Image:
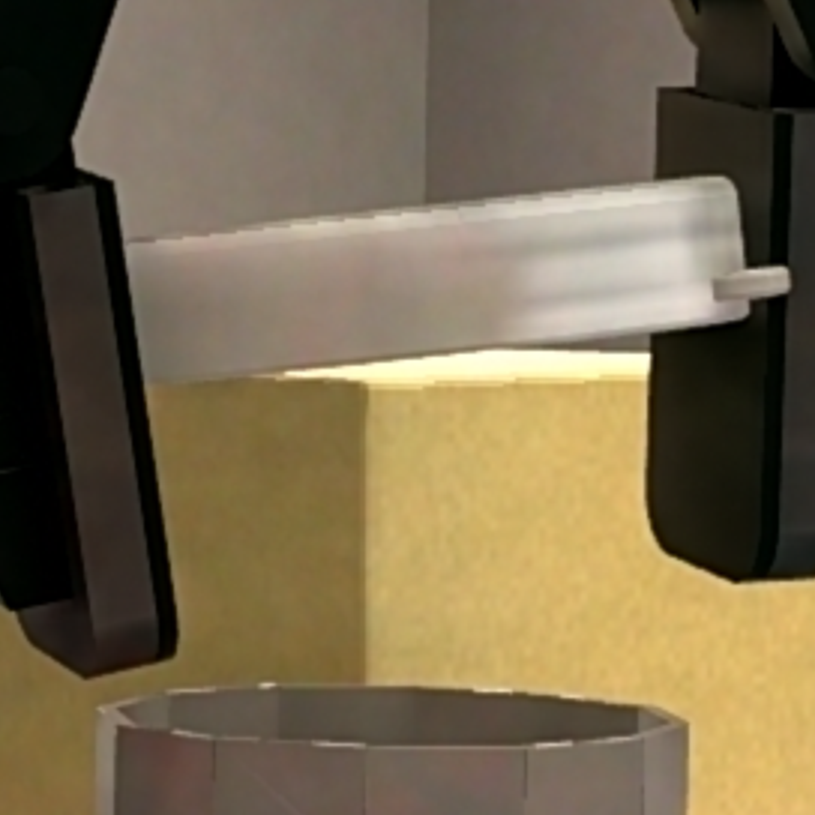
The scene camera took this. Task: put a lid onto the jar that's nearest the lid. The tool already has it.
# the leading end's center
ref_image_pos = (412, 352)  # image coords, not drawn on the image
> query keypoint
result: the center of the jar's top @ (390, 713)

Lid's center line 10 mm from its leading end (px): (398, 223)
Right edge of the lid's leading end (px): (749, 316)
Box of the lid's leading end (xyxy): [75, 316, 749, 389]
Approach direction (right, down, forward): [-0.02, 1.00, 0.04]
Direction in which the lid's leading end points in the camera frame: [0.11, 0.99, 0.03]
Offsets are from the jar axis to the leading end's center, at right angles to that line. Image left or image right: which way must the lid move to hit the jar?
Image left
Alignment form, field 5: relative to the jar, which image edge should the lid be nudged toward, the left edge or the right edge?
Left edge
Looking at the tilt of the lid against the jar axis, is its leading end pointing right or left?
Right
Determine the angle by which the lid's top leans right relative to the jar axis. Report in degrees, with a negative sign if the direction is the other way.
-7
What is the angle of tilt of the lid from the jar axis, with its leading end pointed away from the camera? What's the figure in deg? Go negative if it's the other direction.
-1
